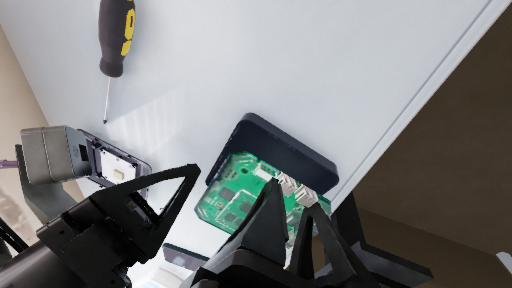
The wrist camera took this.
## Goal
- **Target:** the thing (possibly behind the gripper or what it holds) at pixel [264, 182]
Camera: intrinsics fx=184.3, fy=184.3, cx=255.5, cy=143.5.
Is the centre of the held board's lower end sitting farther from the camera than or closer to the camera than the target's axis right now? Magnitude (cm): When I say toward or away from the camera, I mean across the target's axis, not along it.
0.74 cm farther
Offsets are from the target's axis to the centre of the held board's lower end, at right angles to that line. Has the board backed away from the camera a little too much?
Yes
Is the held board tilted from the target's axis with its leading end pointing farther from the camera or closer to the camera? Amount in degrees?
3.4° farther
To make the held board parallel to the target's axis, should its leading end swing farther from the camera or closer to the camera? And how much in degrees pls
3.4° closer
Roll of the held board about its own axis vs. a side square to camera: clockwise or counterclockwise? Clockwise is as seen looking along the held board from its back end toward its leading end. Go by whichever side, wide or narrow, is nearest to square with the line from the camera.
clockwise
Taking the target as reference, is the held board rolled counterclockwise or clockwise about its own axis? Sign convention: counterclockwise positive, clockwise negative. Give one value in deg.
-1.2
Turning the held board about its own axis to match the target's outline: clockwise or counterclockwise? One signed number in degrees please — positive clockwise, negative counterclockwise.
-1.2
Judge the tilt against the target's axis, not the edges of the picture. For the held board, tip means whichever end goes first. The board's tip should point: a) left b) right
b
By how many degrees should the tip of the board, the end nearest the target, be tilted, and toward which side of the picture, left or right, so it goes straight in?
4.3° to the right
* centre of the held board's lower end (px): (257, 210)
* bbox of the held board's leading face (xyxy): [190, 144, 339, 254]
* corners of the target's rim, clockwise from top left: (242, 117), (342, 179), (278, 227), (203, 184)
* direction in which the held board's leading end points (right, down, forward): [0.15, -0.50, 0.85]
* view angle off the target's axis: 45.7°
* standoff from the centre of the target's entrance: 3.03 cm
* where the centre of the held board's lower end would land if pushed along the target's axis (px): (263, 187)
